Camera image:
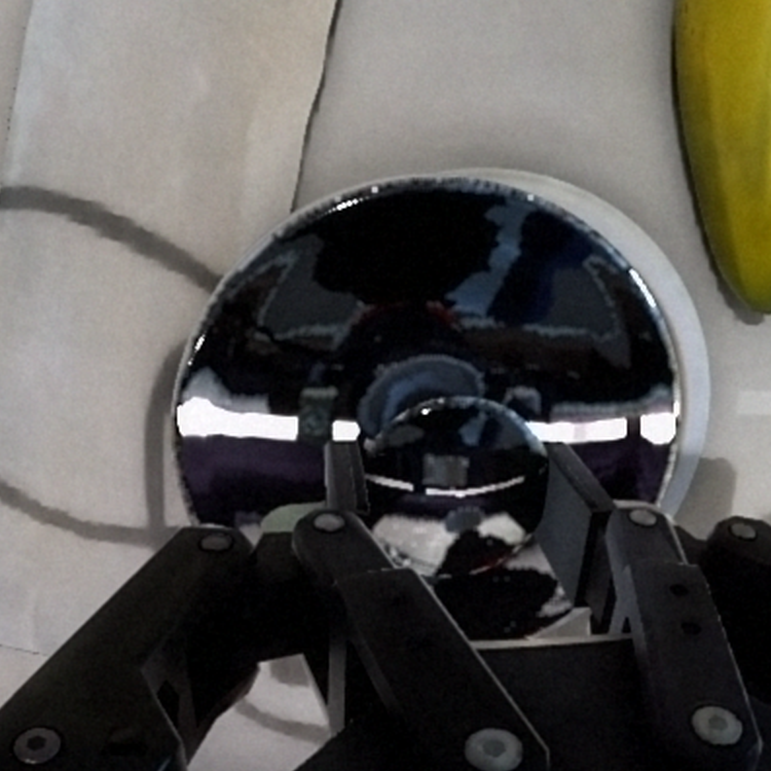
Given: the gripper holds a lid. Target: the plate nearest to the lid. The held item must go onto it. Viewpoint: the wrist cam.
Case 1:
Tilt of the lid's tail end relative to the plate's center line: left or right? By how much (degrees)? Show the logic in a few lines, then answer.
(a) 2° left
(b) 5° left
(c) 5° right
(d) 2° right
Leading end at [427, 424]
30 mm back along its center line: [446, 470]
If it were straight, that would be at [457, 468]
The difference has a component of 10.8 px left
At about 4.24 px/mm, that's 10.8 / 4.24 = 2.5 mm
Its tail end leans asin(2.5 / 30) = 5° that way, so its leading end points right
Answer: b

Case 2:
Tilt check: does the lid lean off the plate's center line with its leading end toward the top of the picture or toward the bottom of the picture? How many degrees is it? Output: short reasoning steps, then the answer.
Leading end at [427, 424]
30 mm back along its center line: [446, 470]
If it were straight, that would be at [457, 468]
The difference has a component of 1.1 px toward the bottom of the picture
At about 4.06 px/mm, that's 1.1 / 4.06 = 0.3 mm
Its tail end leans asin(0.3 / 30) = 1° that way, so its leading end points toward the top of the picture
Answer: 1° up

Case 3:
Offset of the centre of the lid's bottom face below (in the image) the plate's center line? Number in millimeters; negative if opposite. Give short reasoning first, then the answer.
Leading end at [427, 424], plate at [487, 443]
Gap along the axis ≈ 6.1 mm
Pushed straight on, it lands at [422, 417]
Its miss has a component of 28.8 px toward the top of the picture
Scale that way ≈ 3.41 px/mm
Offset = 28.8 / 3.41 = 8.4 mm
Answer: -8.4
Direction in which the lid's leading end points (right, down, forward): [-0.02, -0.39, 0.92]
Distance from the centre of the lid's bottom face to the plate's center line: 21.0 mm
